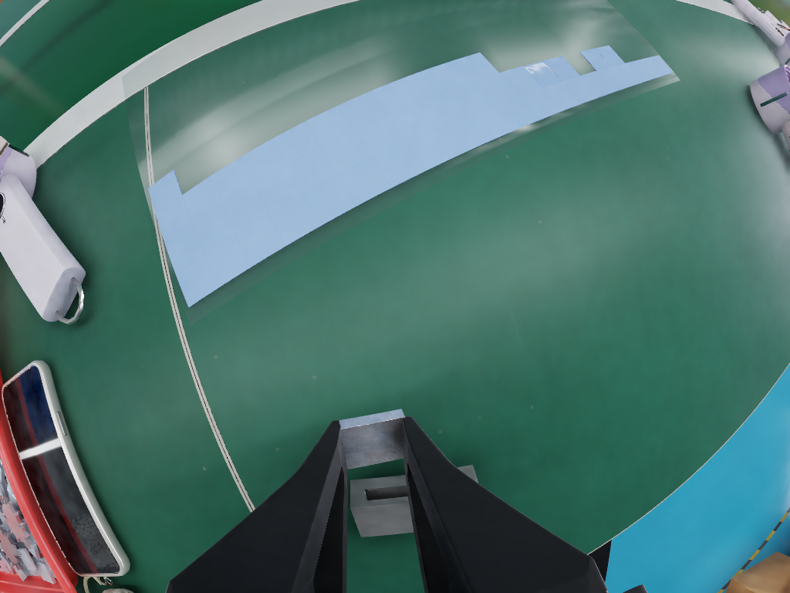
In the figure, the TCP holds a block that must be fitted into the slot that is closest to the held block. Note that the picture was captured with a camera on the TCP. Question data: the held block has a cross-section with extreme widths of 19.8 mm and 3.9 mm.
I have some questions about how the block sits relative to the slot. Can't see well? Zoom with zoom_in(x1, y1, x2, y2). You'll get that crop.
zoom_in(280, 360, 470, 550)
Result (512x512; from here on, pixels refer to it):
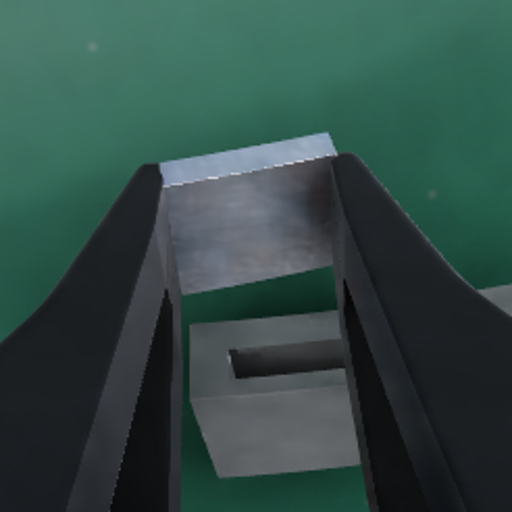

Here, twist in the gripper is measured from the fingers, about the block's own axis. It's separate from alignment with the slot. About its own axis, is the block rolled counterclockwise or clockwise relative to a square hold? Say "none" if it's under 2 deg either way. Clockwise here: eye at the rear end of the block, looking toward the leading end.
Counterclockwise

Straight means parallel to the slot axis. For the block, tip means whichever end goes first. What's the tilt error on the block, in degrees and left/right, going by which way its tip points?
4° left

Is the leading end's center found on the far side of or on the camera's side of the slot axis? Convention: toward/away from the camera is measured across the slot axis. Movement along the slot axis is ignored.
Camera's side

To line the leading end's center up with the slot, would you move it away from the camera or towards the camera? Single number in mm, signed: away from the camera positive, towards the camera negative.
5.6

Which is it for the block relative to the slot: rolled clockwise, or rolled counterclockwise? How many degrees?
Counterclockwise, 11 deg

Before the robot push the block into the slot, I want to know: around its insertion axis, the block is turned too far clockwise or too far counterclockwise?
Too far counterclockwise

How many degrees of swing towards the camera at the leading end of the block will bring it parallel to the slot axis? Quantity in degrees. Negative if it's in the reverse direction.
-1

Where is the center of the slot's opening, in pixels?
(298, 357)

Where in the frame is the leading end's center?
(257, 269)

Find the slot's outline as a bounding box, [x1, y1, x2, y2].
[227, 334, 372, 379]

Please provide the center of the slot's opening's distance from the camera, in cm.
15.2 cm

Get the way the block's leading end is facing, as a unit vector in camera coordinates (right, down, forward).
[0.02, 0.91, 0.42]

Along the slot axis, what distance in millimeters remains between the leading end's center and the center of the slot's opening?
31.6 mm

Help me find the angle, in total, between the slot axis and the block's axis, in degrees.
4 deg
